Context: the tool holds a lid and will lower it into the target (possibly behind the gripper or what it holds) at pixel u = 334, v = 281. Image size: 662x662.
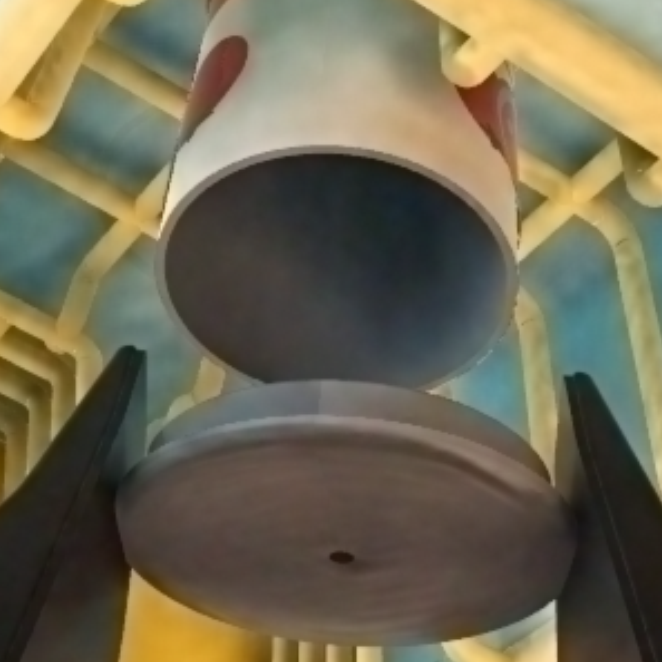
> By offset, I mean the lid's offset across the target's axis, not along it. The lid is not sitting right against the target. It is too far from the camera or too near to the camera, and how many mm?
Too near to the camera, by 6.8 mm.
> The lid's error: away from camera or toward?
Toward the camera.
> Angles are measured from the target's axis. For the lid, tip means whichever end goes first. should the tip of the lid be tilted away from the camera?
yes
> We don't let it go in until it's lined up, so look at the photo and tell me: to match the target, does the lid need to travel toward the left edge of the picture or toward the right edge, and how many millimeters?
Toward the left edge, 3.0 mm
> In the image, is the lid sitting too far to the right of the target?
Yes
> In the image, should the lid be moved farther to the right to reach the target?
No
